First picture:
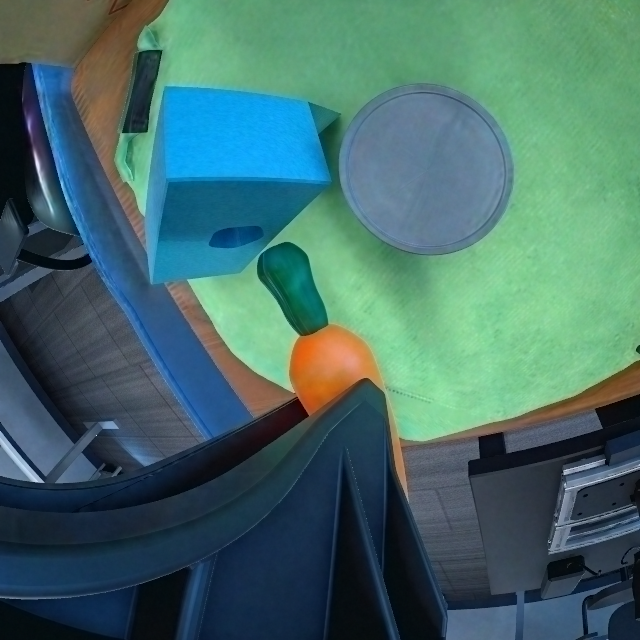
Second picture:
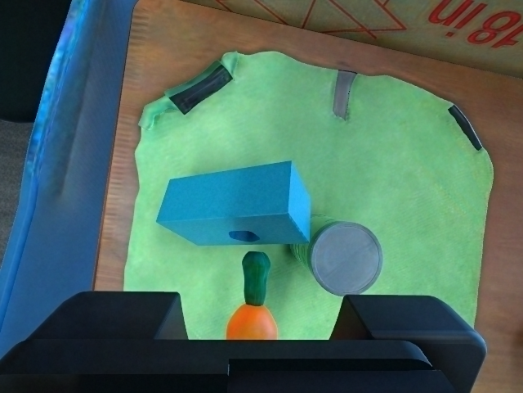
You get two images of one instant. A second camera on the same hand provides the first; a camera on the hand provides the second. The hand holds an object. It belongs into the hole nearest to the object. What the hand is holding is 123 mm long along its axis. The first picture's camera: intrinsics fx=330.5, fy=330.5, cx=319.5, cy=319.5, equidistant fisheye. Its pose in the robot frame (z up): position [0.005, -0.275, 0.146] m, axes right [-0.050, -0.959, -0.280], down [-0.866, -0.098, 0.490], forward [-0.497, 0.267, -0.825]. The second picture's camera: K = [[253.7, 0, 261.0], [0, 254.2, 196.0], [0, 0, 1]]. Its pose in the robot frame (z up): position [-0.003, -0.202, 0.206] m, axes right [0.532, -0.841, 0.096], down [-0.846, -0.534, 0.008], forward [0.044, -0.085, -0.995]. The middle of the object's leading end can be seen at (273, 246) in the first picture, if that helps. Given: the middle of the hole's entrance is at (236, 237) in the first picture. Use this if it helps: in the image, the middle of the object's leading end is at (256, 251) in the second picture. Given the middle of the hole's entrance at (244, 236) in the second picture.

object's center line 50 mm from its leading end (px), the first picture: (337, 383)
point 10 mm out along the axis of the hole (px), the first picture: (241, 266)
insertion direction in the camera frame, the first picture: [-0.23, -0.97, 0.07]
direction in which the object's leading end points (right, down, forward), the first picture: [-0.42, -0.90, -0.12]
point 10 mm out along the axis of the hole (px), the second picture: (241, 252)
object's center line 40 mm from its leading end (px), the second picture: (252, 322)
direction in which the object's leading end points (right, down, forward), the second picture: [0.05, -0.97, 0.22]
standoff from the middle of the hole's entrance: 6 mm
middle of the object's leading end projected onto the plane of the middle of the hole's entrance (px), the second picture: (257, 242)
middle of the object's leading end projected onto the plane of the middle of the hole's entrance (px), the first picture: (270, 230)
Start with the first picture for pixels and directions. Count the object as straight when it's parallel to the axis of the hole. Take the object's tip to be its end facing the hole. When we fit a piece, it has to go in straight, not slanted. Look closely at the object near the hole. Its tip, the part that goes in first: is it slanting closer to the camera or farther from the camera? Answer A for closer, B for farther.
A
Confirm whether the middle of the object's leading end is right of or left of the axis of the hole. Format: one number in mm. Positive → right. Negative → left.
+11
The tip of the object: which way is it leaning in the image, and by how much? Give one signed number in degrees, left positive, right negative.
13°
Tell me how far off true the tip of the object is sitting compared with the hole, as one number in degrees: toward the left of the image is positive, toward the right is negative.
13°
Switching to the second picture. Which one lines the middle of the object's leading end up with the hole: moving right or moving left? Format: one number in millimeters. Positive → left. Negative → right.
+9
